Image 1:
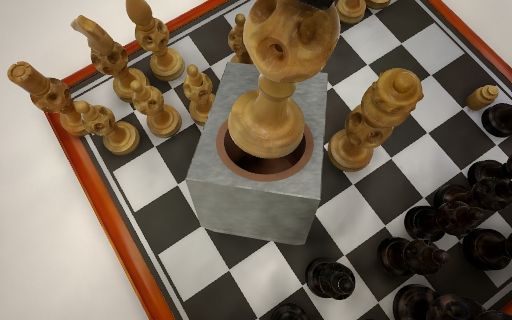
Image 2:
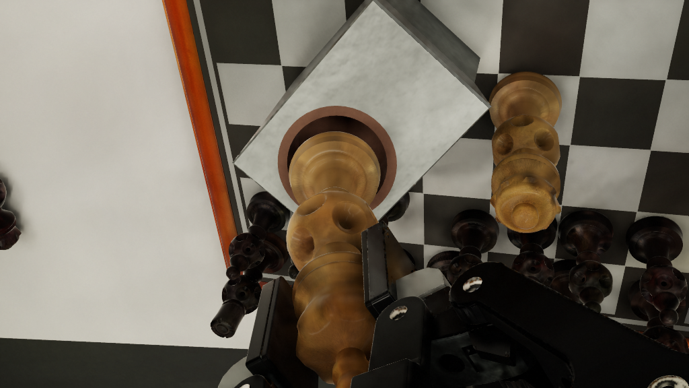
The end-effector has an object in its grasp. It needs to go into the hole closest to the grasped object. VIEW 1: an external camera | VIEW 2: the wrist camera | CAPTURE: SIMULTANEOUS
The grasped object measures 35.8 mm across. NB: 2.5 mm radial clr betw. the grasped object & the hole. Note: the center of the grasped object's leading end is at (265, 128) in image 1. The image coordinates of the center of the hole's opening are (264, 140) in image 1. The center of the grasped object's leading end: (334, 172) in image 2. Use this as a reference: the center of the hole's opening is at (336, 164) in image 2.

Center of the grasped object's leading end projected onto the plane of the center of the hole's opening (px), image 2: (336, 165)
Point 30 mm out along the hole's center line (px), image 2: (330, 188)
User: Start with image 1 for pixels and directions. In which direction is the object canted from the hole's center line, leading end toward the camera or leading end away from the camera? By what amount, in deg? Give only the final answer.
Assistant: Away, 4 degrees
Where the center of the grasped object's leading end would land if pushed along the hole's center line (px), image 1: (264, 140)
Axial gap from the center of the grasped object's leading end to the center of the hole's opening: 9.5 mm
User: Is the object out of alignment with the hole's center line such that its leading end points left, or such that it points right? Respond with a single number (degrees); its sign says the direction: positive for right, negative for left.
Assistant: -8
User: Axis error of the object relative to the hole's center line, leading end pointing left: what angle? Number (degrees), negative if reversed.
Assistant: 8
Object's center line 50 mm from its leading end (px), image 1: (289, 38)
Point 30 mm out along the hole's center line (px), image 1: (266, 95)
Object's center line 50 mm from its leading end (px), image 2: (334, 237)
